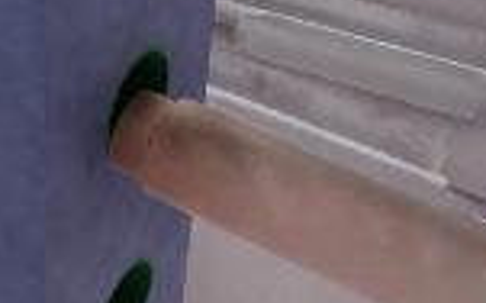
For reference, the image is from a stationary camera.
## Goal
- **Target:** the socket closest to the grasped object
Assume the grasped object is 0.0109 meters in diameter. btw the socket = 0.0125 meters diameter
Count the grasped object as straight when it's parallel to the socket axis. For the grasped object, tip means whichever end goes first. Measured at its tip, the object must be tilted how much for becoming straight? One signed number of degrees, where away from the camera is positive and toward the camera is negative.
+3°
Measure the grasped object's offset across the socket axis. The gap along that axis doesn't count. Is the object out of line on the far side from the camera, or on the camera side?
On the camera side, 2 mm.
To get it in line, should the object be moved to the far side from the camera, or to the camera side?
To the far side from the camera, 2 mm.
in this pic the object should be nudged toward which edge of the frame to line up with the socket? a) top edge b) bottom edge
a
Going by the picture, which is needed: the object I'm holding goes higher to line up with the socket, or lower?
higher
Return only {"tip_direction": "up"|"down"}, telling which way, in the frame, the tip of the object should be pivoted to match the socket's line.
{"tip_direction": "down"}
